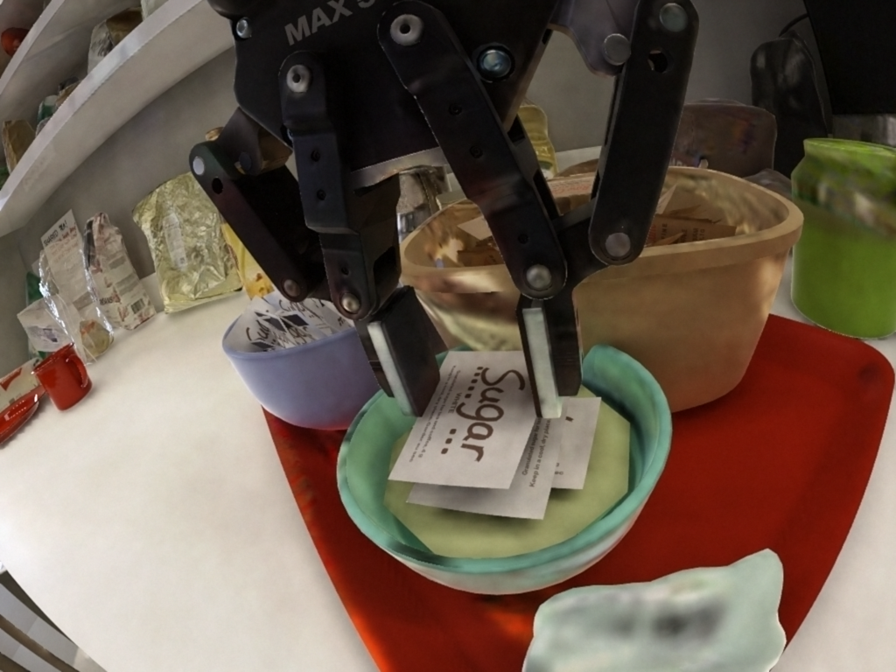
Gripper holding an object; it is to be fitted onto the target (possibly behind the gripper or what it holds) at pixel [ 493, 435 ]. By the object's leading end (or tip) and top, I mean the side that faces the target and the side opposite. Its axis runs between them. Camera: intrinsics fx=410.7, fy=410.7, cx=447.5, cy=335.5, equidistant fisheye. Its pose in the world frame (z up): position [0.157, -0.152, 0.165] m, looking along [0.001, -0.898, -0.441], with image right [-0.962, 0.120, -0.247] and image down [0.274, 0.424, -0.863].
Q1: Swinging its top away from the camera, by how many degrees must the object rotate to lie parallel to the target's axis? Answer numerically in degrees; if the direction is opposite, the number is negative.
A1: 0
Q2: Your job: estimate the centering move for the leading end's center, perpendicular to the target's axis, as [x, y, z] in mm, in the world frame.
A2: [-2.0, 1.6, 0.0]
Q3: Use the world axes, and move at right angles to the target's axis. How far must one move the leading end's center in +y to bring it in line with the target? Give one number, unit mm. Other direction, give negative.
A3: 2
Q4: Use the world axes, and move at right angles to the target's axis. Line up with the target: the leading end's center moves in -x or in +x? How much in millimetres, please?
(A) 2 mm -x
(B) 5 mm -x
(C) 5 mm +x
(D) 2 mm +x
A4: A
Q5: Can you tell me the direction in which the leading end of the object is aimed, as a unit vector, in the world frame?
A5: [0.01, 0.01, -1.00]
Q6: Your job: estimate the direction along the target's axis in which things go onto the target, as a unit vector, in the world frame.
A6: [0.00, 0.00, -1.00]
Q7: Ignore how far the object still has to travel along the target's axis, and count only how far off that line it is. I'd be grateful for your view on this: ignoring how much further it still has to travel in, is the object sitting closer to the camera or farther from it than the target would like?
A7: farther
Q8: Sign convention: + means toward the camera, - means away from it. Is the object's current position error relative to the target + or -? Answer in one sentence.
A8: The error is -.
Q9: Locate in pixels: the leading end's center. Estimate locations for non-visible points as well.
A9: (479, 407)
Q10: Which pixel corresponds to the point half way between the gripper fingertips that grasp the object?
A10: (487, 399)
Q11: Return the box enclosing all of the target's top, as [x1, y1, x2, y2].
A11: [423, 390, 552, 495]
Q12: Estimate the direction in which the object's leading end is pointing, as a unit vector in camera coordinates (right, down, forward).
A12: [0.24, 0.87, 0.43]
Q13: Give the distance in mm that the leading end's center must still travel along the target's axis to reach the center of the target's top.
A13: 11 mm
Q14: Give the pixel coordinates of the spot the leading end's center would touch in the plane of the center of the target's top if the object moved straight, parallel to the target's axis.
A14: (487, 434)
